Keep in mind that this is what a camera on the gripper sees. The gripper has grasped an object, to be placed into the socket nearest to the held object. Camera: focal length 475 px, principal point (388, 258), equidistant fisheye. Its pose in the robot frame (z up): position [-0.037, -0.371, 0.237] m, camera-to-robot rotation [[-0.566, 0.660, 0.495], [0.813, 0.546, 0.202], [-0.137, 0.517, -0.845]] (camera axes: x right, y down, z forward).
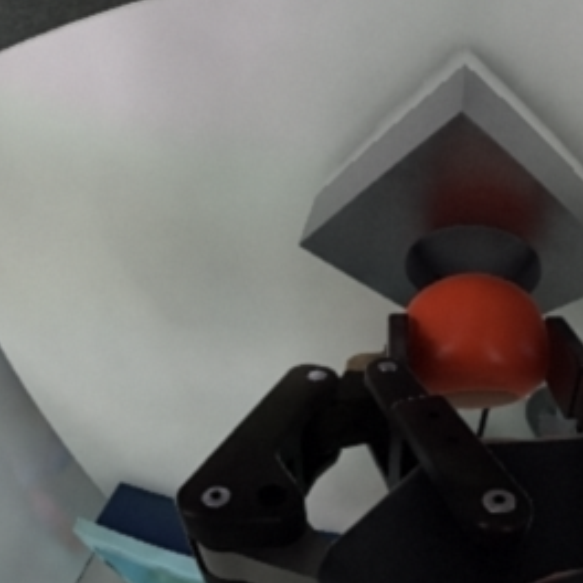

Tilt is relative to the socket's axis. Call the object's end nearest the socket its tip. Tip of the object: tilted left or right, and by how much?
Left by 6°
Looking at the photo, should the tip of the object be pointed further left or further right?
It should be pointed further right.
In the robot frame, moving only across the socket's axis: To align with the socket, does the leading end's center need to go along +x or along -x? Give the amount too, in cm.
-x, 0.04 cm
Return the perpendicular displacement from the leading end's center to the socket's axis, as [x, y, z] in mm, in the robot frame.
[-0.4, 0.6, 0.0]
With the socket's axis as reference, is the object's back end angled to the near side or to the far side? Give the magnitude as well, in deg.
far side, 9 degrees
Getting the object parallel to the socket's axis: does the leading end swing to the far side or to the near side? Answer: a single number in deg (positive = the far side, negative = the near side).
+9
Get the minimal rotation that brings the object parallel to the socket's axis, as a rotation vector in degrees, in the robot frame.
[10, -3, -3]
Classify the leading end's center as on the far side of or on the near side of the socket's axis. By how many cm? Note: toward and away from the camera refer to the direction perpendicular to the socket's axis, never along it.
near side, 0.01 cm
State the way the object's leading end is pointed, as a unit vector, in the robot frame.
[-0.34, -0.34, -0.88]
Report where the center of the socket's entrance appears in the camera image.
(472, 272)
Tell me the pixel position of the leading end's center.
(469, 291)
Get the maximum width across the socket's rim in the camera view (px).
137 px
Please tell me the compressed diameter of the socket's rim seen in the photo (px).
84 px
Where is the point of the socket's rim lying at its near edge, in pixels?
(475, 225)
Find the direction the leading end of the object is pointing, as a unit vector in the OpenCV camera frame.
[0.03, -0.86, 0.50]
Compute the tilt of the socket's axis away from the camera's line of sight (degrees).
53 degrees
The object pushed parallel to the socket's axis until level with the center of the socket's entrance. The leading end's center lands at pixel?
(471, 272)
